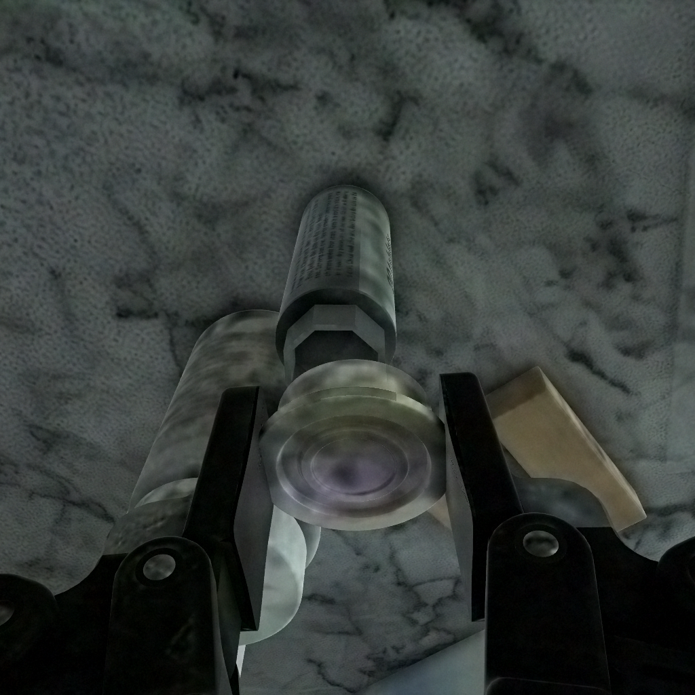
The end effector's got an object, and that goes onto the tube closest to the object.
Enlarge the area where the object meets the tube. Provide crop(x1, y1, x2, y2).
crop(140, 190, 510, 560)
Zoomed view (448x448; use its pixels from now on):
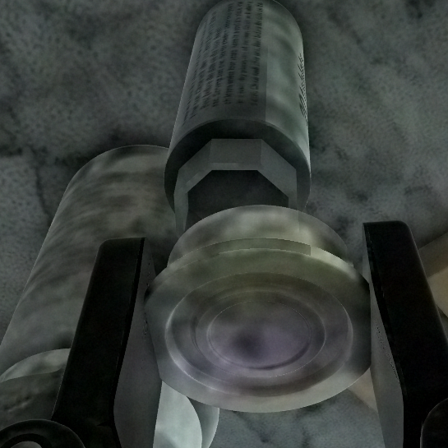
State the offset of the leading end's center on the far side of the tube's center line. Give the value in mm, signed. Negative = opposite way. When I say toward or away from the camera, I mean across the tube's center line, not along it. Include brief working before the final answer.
Leading end at (260, 274), tube at (235, 216)
Gap along the axis ≈ 24.5 mm
Pushed straight on, it lands at (262, 191)
Its miss has a component of 25.8 px closer to the camera
Scale that way ≈ 4.72 px/mm
Offset = 25.8 / 4.72 = 5.5 mm
Answer: -5.5
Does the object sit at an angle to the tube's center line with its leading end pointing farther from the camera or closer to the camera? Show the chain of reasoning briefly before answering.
Leading end at (260, 274)
10 mm back along its center line: (259, 323)
If it were straight, that would be at (258, 315)
The difference has a component of 8.3 px farther from the camera
At about 5.41 px/mm, that's 8.3 / 5.41 = 1.5 mm
Its rear end leans asin(1.5 / 10) = 9° that way, so its leading end points closer to the camera
Answer: closer
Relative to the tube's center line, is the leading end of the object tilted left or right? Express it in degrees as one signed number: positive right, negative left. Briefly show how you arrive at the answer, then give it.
Leading end at (260, 274)
10 mm back along its center line: (259, 323)
If it were straight, that would be at (258, 315)
The difference has a component of 1.6 px right
At about 6.94 px/mm, that's 1.6 / 6.94 = 0.2 mm
Its rear end leans asin(0.2 / 10) = 1° that way, so its leading end points left
Answer: -1
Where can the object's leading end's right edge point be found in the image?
(353, 278)
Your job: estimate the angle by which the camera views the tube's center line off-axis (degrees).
33
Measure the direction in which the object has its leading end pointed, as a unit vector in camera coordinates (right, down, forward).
[0.01, -0.64, 0.77]
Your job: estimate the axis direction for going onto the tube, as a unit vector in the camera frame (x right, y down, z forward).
[0.03, -0.51, 0.86]
